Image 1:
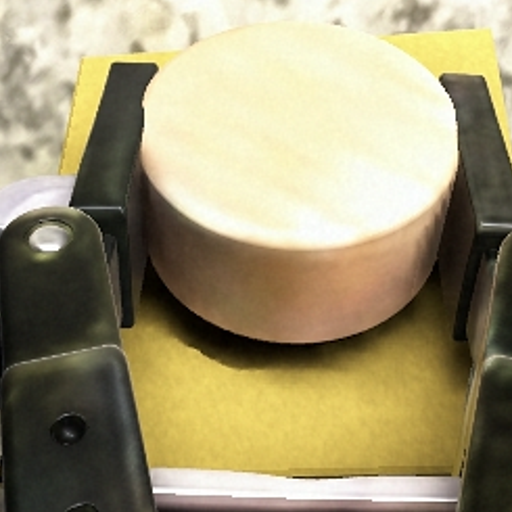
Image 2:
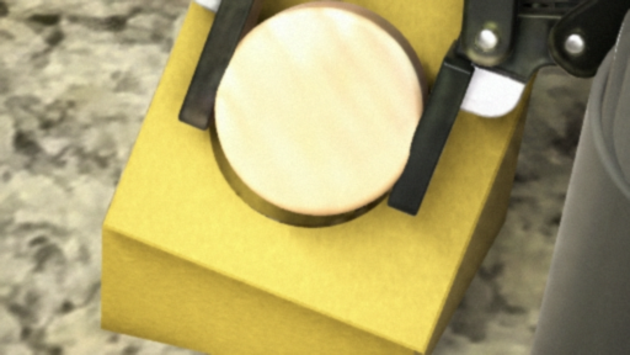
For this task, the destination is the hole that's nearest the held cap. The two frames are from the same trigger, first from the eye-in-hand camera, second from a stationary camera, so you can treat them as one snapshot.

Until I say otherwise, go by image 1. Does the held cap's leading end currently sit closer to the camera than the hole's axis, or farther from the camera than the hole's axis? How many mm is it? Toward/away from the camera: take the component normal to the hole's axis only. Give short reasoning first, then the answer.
Leading end at [292, 221], hole at [300, 212]
Gap along the axis ≈ 6.7 mm
Pushed straight in, it lands at [296, 242]
Its miss has a component of 28.8 px closer to the camera
Scale that way ≈ 5.07 px/mm
Offset = 28.8 / 5.07 = 5.7 mm
So: Closer, 5.7 mm

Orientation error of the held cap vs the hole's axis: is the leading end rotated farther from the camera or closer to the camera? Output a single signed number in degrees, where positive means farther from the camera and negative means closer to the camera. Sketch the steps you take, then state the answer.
If it were straight, the held cap would be seen about 33° from end-on
It's seen about 41° from end-on
Its back end leans 41 - 33 = 8° farther from the camera, so its leading end points closer to the camera
So: -8

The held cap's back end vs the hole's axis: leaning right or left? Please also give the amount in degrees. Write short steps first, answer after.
Leading end at [292, 221]
20 mm back along its center line: [297, 130]
If it were straight, that would be at [276, 145]
The difference has a component of 23.5 px right
At about 6.98 px/mm, that's 23.5 / 6.98 = 3.4 mm
Its back end leans asin(3.4 / 20) = 10° that way, so its leading end points left
So: Right, 10°
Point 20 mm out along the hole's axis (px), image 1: [287, 141]
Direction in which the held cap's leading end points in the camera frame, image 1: [-0.03, 0.72, 0.69]
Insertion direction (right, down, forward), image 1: [0.12, 0.61, 0.78]
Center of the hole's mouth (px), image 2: [313, 123]
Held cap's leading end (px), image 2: [328, 101]
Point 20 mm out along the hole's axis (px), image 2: [321, 126]
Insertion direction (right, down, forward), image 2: [-0.09, -0.05, 0.99]
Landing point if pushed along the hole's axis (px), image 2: [325, 101]
